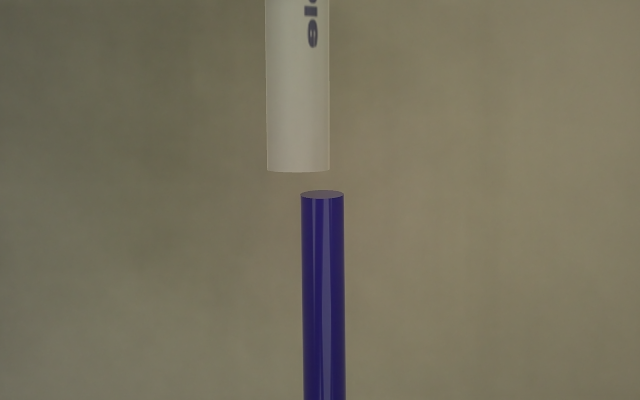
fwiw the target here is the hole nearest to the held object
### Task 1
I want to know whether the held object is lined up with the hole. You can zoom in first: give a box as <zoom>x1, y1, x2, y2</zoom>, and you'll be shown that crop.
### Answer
<zoom>140, 90, 450, 400</zoom>
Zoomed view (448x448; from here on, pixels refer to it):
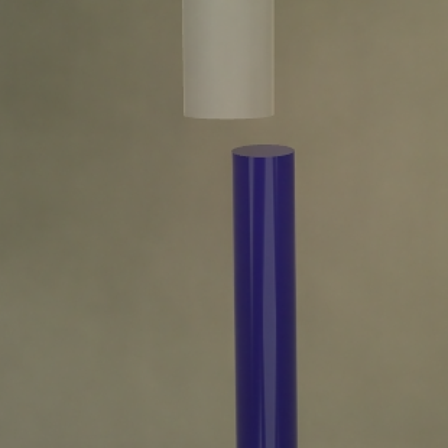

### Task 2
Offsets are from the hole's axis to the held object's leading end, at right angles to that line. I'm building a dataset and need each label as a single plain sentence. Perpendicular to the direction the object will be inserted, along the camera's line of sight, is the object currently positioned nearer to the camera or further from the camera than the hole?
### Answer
It is positioned further from the camera.

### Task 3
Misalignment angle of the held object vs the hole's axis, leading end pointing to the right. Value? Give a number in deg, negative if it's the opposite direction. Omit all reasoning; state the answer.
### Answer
-1

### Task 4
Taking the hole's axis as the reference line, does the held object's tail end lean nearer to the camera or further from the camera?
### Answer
further

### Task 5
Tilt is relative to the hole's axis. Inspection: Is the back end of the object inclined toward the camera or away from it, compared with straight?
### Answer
The back end is inclined 4° away from the camera.

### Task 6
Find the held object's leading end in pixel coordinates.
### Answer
[263, 150]

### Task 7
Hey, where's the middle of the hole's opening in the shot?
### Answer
[228, 114]

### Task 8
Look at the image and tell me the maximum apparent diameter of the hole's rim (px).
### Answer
75

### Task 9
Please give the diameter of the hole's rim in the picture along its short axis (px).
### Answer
7

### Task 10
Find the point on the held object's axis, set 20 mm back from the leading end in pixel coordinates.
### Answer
[265, 348]

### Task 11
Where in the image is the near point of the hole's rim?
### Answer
[228, 118]

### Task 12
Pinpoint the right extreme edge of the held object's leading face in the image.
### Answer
[294, 150]

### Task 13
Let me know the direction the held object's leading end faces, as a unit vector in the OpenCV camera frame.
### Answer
[-0.01, -0.98, -0.21]

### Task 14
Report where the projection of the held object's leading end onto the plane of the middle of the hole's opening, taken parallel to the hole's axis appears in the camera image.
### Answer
[263, 111]

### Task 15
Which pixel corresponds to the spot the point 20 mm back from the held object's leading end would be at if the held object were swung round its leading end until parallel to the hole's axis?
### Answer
[263, 353]

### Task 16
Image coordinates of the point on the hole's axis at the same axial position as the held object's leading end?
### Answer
[229, 154]

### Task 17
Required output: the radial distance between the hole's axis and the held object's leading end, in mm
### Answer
4.3
